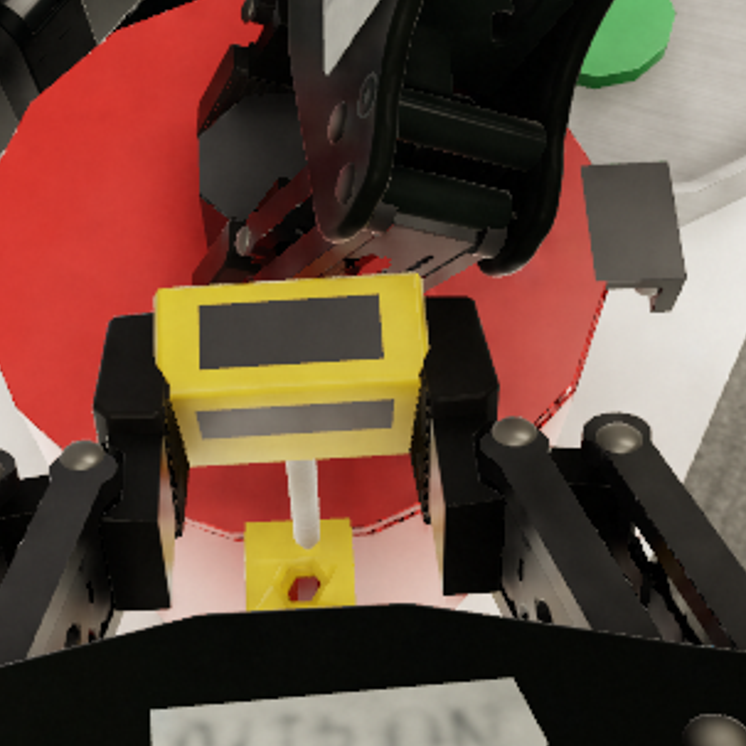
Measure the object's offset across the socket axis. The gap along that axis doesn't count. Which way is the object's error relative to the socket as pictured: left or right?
Right

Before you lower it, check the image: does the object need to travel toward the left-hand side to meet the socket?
Yes

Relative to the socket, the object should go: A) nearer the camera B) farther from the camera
A
